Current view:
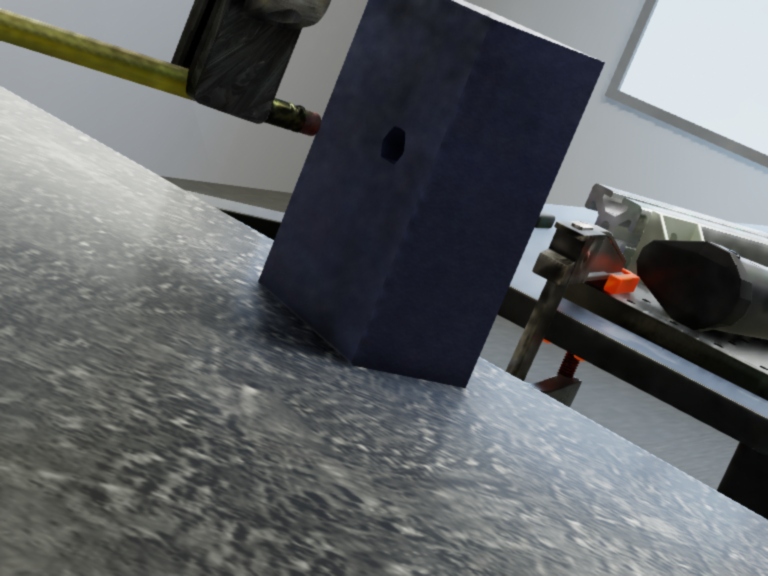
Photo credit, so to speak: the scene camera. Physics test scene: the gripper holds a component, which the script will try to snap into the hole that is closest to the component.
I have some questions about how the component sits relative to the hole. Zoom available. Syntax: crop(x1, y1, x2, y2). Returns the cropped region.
crop(250, 30, 440, 220)
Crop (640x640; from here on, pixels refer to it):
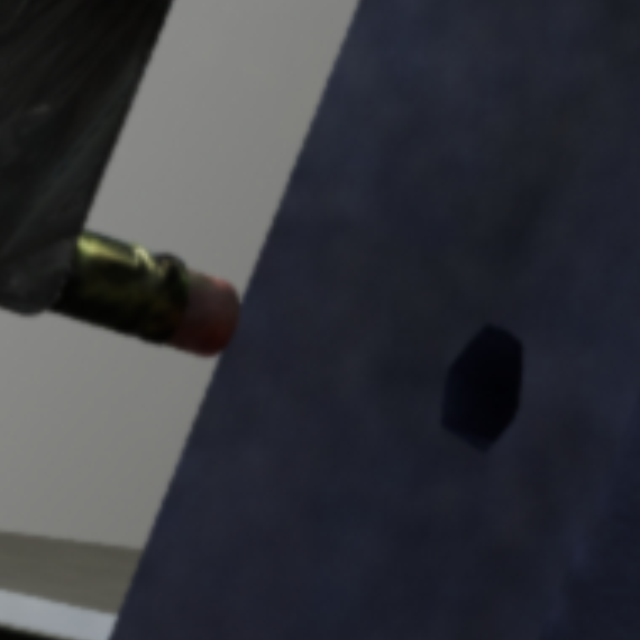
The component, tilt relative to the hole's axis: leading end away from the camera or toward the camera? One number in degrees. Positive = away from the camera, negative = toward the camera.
-0.4
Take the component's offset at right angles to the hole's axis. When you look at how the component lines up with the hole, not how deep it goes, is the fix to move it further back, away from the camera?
No
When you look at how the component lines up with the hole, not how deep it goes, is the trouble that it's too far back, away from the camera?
Yes
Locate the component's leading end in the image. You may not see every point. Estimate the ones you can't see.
(221,321)
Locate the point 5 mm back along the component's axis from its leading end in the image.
(167,304)
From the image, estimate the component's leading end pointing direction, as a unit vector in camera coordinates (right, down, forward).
[0.79, 0.20, 0.58]
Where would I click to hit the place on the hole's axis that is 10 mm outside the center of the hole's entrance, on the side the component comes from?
(378,360)
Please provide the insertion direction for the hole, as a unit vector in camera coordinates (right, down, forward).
[0.79, 0.19, 0.59]
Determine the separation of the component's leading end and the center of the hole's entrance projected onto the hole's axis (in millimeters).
17 mm
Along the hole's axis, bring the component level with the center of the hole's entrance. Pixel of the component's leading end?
(399,376)
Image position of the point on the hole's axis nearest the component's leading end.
(301,336)
